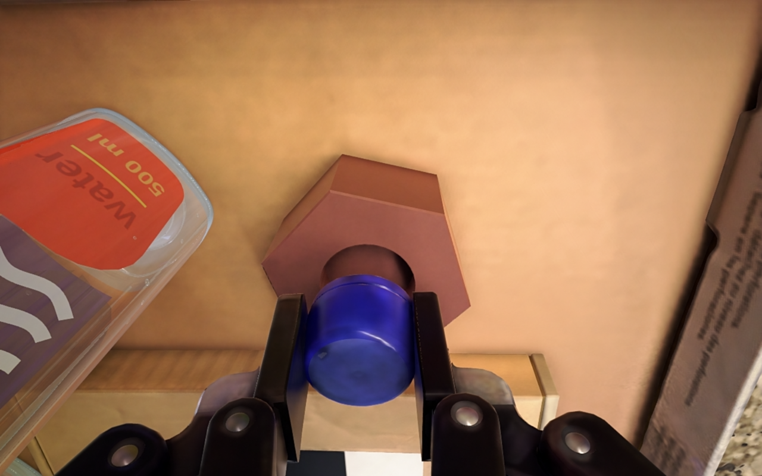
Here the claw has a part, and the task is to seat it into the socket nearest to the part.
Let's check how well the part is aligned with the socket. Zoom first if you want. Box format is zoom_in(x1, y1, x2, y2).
zoom_in(200, 180, 460, 440)
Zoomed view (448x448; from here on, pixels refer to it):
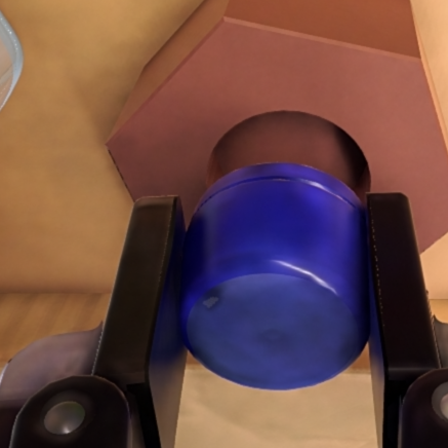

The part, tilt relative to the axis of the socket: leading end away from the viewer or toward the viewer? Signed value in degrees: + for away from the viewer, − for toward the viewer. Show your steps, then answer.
If it were straight, the part would be seen about 37° from end-on
It's seen about 43° from end-on
Its back end leans 43 - 37 = 6° away from the viewer, so its leading end points toward the viewer
Answer: -6

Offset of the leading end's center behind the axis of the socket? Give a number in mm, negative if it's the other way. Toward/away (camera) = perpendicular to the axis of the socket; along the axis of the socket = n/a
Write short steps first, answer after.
Leading end at (282, 229), socket at (288, 183)
Gap along the axis ≈ 22.7 mm
Pushed straight in, it lands at (290, 157)
Its miss has a component of 25.8 px toward the viewer
Scale that way ≈ 4.44 px/mm
Offset = 25.8 / 4.44 = 5.8 mm
Answer: -5.8

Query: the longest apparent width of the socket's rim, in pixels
165 px

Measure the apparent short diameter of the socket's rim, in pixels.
138 px

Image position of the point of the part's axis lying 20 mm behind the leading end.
(273, 325)

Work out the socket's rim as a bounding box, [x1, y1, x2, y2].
[206, 110, 371, 249]

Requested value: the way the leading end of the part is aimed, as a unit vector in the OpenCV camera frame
[0.03, -0.56, 0.83]

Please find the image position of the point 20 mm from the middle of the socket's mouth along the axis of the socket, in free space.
(281, 248)

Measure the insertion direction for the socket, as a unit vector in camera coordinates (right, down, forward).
[0.04, -0.46, 0.89]

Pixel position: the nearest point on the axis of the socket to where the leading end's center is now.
(280, 257)

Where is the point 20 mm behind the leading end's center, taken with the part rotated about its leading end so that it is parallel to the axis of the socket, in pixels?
(272, 314)
